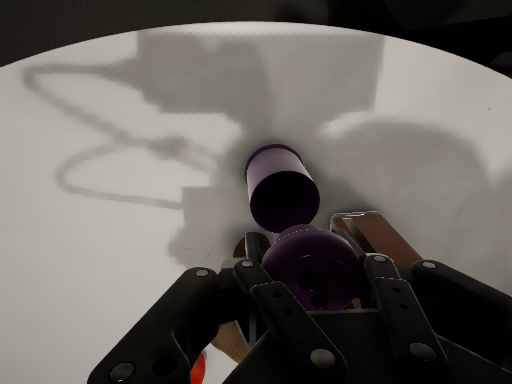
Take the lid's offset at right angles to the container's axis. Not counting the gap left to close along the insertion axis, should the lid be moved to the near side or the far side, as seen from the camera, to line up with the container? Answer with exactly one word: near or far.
near

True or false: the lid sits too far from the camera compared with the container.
True
